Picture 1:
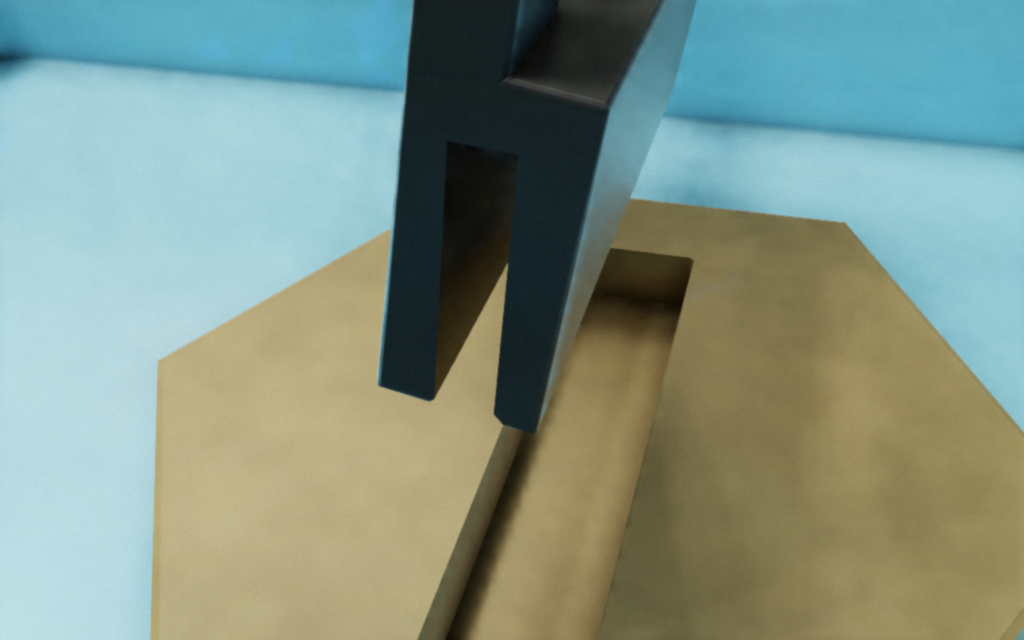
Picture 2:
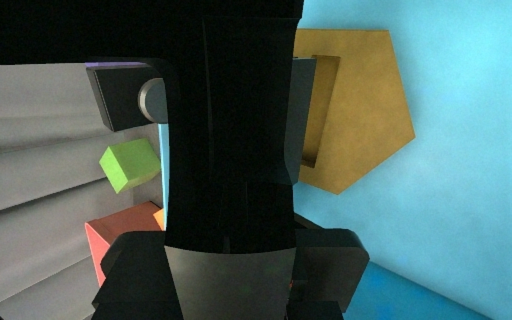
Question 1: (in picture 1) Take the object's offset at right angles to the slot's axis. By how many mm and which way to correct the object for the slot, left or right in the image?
1 mm right
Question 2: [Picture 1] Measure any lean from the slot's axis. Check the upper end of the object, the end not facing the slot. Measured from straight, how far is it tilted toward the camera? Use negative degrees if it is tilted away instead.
-4°
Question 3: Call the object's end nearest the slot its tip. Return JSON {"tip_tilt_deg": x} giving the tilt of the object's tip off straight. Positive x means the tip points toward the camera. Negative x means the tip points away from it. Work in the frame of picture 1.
{"tip_tilt_deg": 4}
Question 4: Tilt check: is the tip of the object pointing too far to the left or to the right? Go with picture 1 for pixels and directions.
left
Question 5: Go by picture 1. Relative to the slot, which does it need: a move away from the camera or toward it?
toward
